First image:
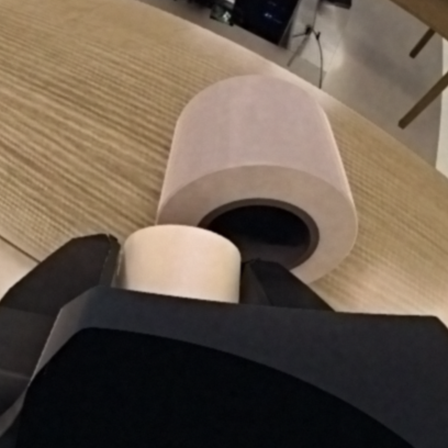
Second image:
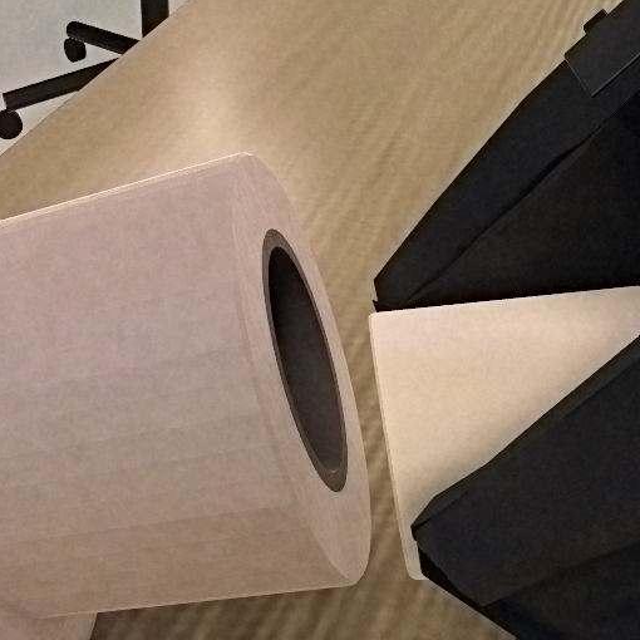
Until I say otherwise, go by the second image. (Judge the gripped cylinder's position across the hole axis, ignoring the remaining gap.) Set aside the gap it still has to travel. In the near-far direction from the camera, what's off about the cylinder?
It's too near the camera.
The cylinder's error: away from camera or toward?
Toward the camera.
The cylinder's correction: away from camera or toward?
Away from the camera.
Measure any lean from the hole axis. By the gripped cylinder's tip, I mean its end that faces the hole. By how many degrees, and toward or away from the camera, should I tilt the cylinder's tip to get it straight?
7 degrees, away from the camera.
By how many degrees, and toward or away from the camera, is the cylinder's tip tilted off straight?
7 degrees, toward the camera.
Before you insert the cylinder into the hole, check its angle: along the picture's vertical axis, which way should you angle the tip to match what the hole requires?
Down
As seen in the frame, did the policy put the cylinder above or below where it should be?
Below
